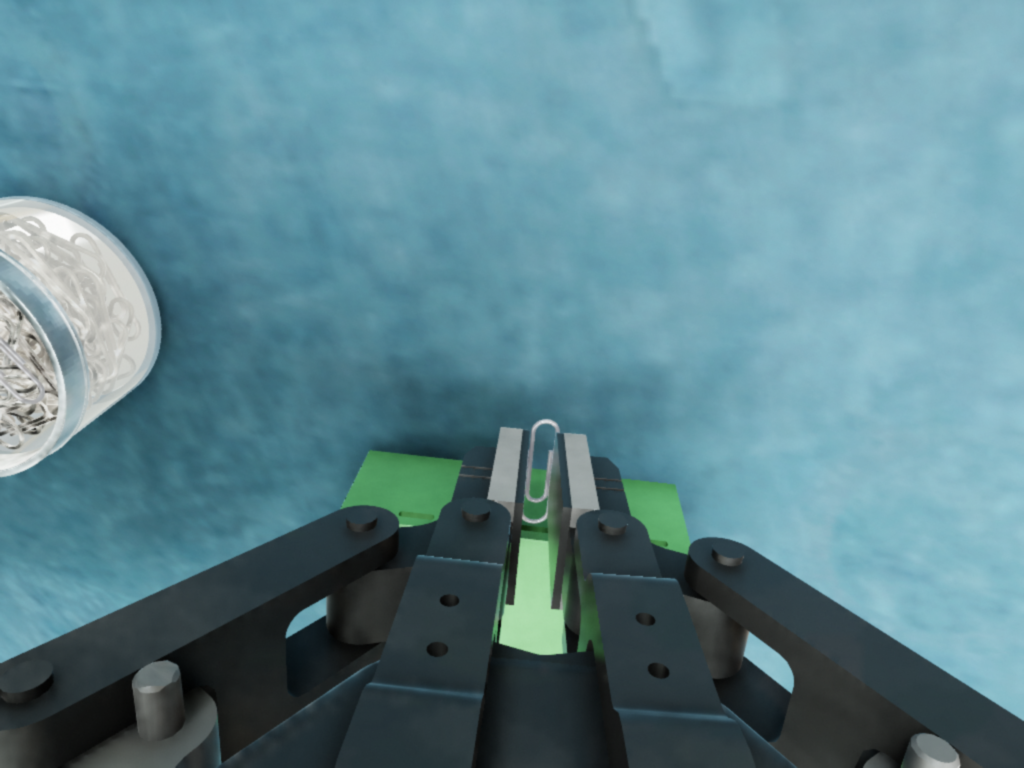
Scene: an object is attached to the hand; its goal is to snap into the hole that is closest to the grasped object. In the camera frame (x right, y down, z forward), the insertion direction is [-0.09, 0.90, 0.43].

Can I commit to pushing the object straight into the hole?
Not yet. Twist the object 8° clockwise, as seen from its back end. Then guide it straight in.

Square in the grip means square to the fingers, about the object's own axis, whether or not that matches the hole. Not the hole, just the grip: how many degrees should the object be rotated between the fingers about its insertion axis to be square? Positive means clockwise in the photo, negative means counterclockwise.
7°

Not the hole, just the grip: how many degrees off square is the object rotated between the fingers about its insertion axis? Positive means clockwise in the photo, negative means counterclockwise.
-7°
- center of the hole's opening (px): (532, 528)
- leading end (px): (533, 523)
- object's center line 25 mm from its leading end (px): (543, 434)
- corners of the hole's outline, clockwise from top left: (515, 524), (550, 528), (550, 533), (514, 529)
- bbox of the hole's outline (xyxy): [514, 524, 550, 533]
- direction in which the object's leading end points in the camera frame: [-0.07, 0.90, 0.44]
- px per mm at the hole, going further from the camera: 2.5
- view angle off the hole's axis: 53°
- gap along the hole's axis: 1 mm
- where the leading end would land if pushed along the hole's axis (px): (532, 528)
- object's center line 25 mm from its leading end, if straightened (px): (544, 434)
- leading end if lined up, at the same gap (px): (533, 523)
